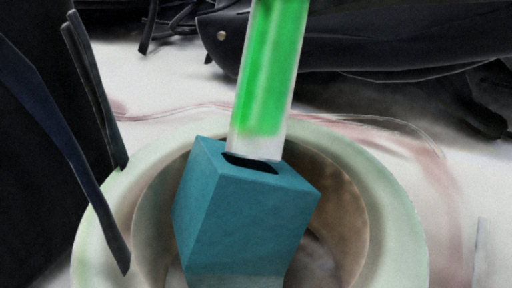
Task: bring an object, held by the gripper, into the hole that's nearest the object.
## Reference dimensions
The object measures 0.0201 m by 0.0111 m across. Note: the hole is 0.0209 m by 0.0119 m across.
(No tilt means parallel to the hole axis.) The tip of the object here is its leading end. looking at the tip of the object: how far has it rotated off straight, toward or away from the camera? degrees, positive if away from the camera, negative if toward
-12°
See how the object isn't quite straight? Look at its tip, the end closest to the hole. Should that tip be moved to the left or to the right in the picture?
Left
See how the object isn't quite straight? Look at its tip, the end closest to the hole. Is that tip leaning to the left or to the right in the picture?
Right
